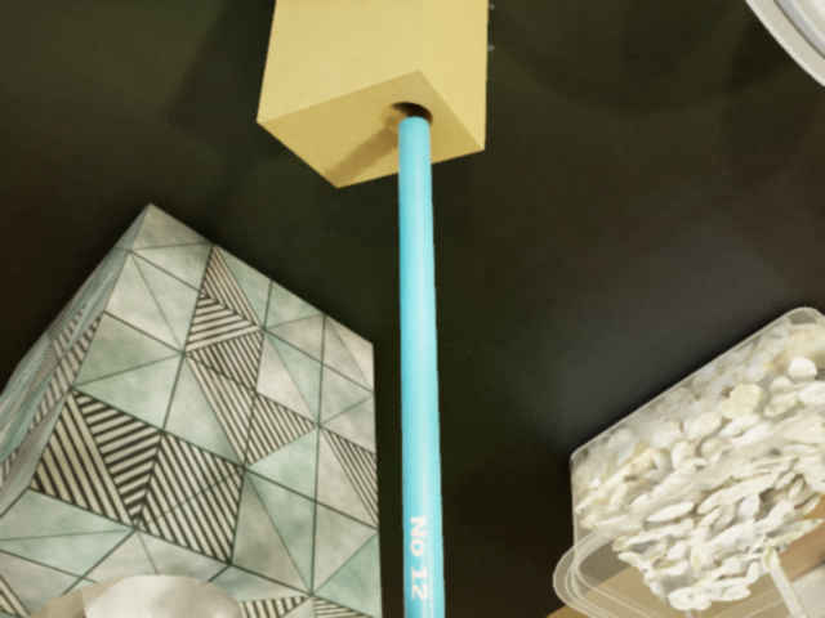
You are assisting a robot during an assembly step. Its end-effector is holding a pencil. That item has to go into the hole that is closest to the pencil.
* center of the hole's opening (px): (406, 119)
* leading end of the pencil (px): (413, 123)
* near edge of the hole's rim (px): (407, 102)
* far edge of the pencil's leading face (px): (413, 133)
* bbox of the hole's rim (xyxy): [380, 102, 432, 134]
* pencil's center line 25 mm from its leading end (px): (415, 220)
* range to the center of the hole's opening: 16.8 cm
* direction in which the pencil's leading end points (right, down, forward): [-0.02, -0.94, 0.34]
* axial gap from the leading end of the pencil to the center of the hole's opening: 1 mm
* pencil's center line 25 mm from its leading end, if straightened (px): (407, 219)
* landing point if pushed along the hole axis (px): (414, 118)
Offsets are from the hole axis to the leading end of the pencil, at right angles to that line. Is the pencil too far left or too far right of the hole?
right
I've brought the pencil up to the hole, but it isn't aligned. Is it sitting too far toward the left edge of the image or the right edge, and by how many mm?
The right edge, 2 mm
